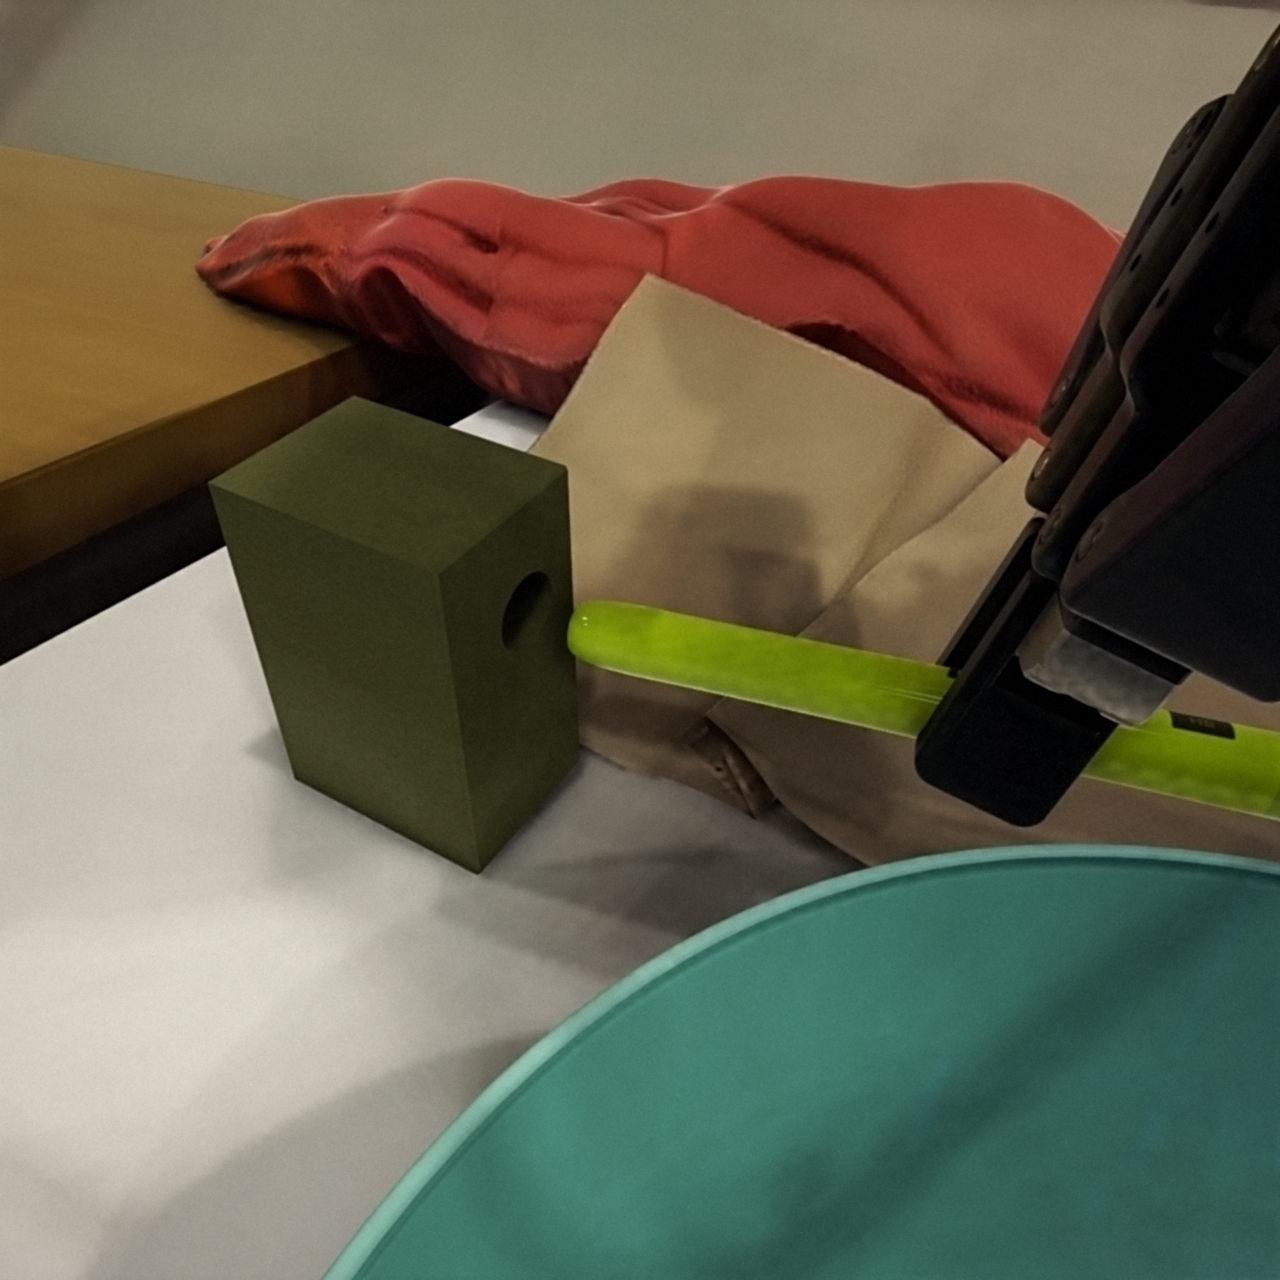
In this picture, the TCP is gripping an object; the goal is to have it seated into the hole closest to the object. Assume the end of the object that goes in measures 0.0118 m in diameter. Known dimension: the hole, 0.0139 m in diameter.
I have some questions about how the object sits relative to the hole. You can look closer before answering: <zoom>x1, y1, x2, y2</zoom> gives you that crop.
<zoom>430, 420, 880, 870</zoom>
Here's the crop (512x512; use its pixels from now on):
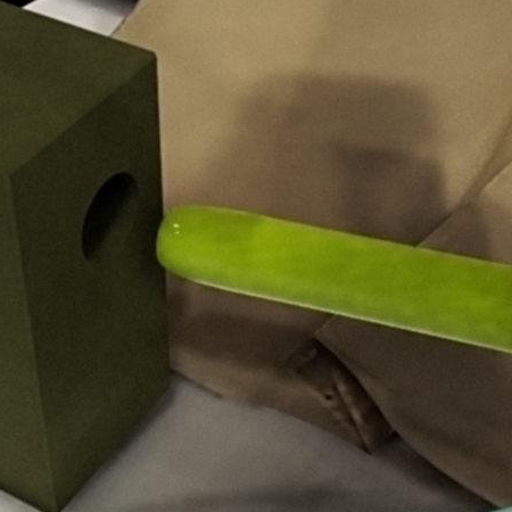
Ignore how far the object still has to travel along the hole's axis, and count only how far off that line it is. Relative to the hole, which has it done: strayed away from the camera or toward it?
away
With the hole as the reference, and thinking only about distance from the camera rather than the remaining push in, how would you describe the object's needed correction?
Closer to the camera
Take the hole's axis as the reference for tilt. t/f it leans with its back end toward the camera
false
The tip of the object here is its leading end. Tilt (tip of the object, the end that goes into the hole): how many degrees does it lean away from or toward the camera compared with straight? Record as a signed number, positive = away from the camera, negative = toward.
-11°
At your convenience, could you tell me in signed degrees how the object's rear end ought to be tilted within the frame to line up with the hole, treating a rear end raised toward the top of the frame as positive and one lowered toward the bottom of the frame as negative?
-10°
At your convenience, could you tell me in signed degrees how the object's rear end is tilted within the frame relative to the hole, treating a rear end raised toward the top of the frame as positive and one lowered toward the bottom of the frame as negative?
+10°
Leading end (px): [162, 235]
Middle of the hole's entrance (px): [110, 218]
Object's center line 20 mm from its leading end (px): [292, 262]
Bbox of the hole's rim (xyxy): [81, 172, 138, 264]
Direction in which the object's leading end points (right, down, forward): [-0.96, -0.20, 0.20]
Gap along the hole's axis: 4 mm
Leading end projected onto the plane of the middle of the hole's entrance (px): [143, 227]
